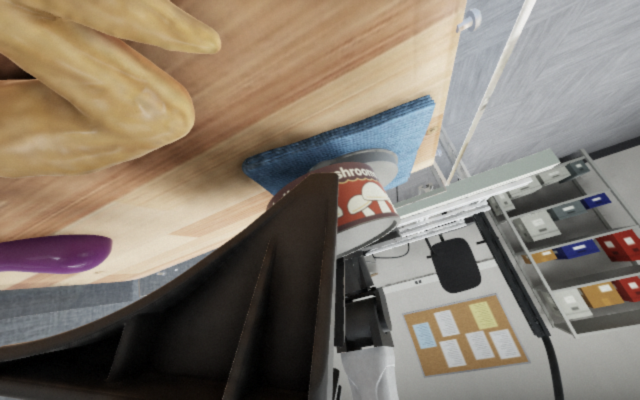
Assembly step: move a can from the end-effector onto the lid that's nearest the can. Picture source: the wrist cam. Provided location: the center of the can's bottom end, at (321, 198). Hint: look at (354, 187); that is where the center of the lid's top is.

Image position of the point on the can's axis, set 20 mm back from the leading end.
(335, 229)

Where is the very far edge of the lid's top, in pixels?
(356, 200)

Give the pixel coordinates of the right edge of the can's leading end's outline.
(374, 175)

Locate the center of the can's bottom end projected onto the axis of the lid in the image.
(358, 200)

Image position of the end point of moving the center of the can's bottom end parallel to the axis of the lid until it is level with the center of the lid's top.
(317, 182)

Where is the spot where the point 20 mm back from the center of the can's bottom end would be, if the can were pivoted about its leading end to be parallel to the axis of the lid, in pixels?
(331, 231)

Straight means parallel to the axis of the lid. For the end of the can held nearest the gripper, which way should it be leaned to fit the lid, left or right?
left

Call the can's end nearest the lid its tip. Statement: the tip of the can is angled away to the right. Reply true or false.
false

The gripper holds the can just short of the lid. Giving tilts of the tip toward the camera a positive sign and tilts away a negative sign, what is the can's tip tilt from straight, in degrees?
-2°

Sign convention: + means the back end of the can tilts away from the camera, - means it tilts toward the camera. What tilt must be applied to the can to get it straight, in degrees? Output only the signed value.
+2

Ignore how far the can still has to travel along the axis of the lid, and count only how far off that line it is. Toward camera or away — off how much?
26.1 mm toward the camera.

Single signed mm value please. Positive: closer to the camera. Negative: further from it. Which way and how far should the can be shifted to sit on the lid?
-26.1

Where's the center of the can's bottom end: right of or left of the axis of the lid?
left
